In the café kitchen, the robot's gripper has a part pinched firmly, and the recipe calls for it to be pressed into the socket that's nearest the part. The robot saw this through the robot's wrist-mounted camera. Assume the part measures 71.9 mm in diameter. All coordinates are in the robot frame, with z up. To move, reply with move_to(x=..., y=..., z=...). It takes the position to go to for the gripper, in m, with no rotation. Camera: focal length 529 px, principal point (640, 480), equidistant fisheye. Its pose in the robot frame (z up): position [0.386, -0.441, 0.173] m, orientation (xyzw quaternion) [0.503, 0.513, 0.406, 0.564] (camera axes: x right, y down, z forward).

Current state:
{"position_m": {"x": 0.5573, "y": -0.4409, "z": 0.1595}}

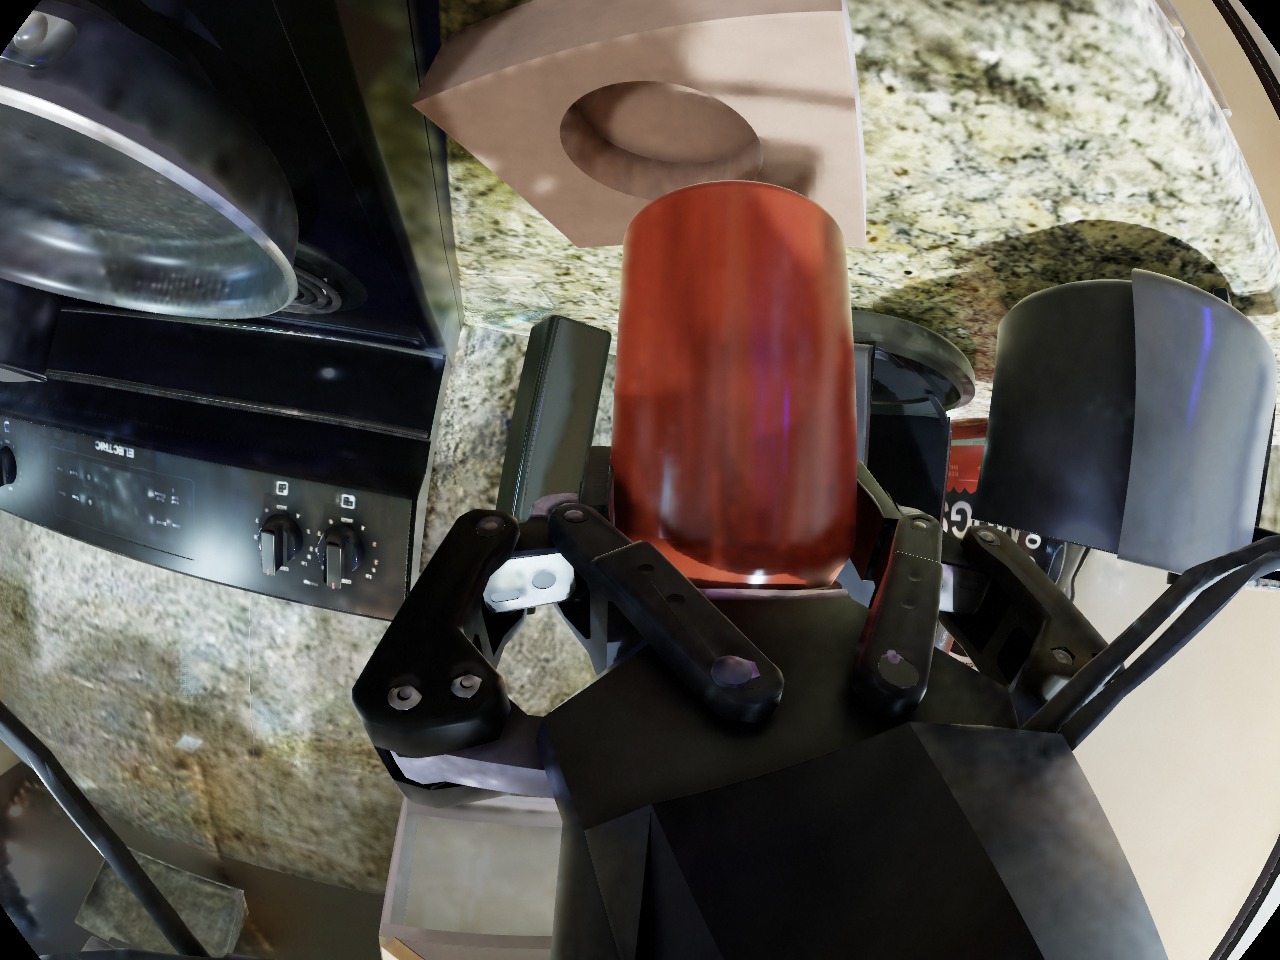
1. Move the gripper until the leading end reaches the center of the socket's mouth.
move_to(x=0.5594, y=-0.4717, z=0.1228)
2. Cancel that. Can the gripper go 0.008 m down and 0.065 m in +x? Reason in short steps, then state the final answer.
Now at {"x": 0.5573, "y": -0.4409, "z": 0.1595}
Move by {"x": 0.0650, "y": 0.0000, "z": -0.0080}
x: 0.5573 + 0.0650 = 0.6223
y: -0.4409 + 0.0000 = -0.4409
z: 0.1595 - 0.0080 = 0.1515
Answer: move_to(x=0.6223, y=-0.4409, z=0.1515)
